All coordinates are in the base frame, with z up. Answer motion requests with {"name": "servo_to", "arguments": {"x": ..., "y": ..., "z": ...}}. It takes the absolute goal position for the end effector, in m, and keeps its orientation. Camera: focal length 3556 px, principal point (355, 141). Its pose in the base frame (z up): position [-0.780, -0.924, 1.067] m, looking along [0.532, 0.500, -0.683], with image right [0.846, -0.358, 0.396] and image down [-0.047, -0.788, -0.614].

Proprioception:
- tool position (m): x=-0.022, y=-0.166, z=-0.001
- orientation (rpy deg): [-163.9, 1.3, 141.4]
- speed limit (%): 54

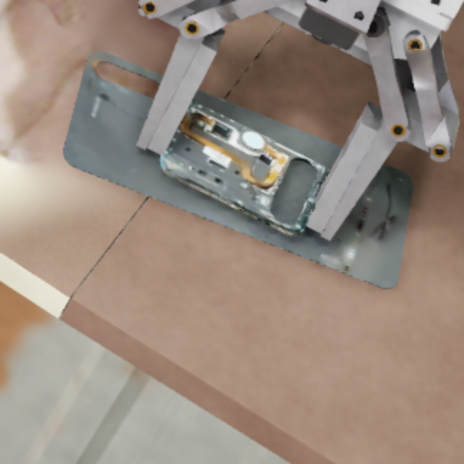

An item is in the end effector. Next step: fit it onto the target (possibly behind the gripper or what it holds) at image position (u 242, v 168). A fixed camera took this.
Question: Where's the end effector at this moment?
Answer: x=-0.022, y=-0.166, z=-0.001
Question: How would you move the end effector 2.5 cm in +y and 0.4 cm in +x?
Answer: {"name": "servo_to", "arguments": {"x": -0.018, "y": -0.141, "z": -0.001}}
